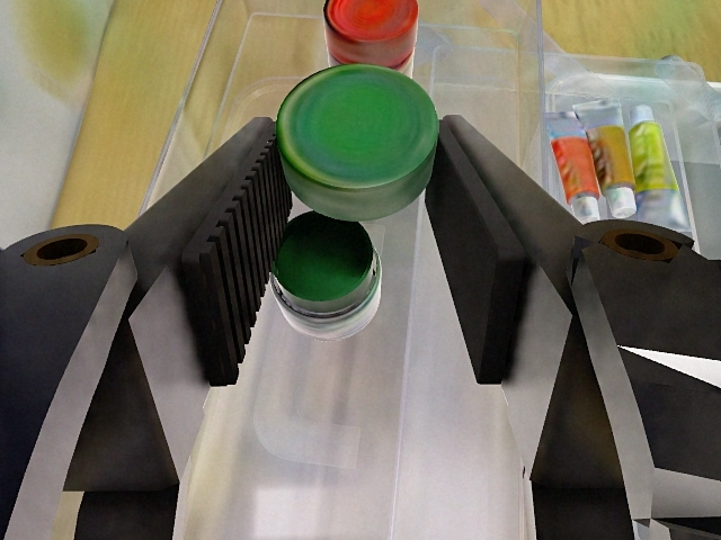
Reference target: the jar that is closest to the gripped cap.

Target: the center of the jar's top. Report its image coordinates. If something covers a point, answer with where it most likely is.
(321, 253)
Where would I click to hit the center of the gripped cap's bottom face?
(358, 157)
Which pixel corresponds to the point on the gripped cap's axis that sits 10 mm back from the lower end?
(357, 126)
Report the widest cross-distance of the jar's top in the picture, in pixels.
103 px
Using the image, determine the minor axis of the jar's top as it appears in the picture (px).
91 px
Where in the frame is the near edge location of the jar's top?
(326, 301)
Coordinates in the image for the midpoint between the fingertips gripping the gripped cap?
(358, 164)
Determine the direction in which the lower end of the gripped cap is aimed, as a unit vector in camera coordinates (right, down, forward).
[0.02, 0.43, 0.90]
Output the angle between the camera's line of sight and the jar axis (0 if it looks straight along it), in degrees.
27°
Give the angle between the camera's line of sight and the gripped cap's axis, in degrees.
39°
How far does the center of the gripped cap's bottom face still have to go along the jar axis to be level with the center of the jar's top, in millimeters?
29 mm
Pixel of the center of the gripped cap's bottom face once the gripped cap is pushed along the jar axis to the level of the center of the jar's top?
(360, 223)
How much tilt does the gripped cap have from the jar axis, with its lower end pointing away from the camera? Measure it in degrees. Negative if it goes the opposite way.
-1
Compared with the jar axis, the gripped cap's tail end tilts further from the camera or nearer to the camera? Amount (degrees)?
further, 1°
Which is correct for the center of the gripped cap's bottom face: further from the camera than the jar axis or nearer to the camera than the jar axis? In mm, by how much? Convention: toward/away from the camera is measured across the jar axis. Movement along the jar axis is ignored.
further, 8 mm
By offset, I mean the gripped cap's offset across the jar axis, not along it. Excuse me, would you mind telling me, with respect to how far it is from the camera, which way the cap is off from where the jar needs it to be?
Too far from the camera
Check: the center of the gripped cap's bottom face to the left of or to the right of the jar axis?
right
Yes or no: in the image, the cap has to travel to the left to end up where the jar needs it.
Yes
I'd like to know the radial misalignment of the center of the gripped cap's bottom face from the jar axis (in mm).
14 mm
